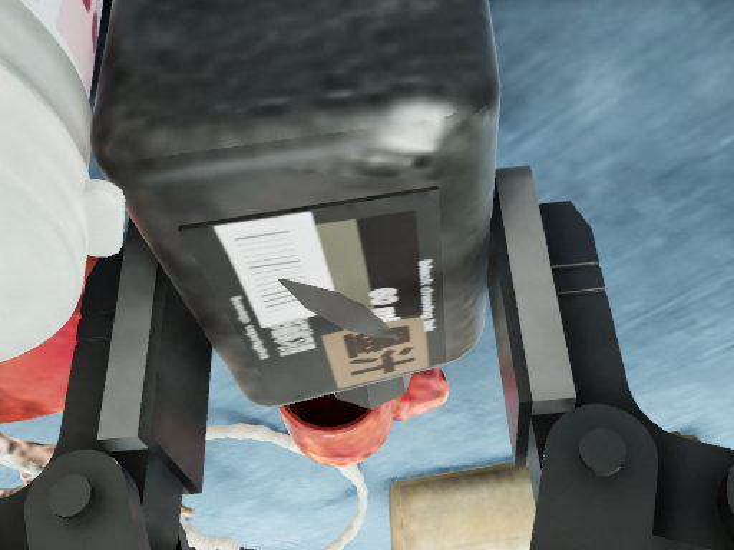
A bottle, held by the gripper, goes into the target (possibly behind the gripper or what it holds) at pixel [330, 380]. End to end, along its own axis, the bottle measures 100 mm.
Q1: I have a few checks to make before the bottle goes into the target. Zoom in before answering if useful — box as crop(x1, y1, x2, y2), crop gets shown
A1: crop(240, 140, 580, 480)
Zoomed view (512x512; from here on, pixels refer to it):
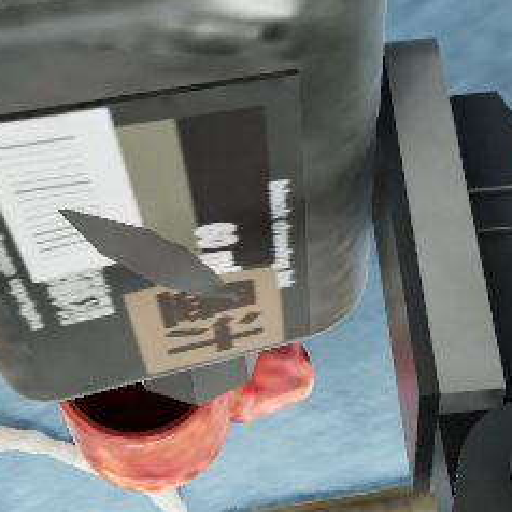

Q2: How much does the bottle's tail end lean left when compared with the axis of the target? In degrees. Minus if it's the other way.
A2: 2

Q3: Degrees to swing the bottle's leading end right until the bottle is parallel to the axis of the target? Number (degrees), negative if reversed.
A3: -2

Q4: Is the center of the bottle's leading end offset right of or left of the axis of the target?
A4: right

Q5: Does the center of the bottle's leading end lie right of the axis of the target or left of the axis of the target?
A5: right

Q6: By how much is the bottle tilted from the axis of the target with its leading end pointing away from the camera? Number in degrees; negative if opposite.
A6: 3
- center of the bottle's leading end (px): (195, 338)
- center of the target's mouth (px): (137, 361)
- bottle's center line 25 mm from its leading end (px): (176, 263)
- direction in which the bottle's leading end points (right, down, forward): [0.10, 0.46, 0.88]
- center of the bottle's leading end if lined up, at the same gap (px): (133, 347)
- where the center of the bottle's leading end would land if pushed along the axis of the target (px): (197, 352)
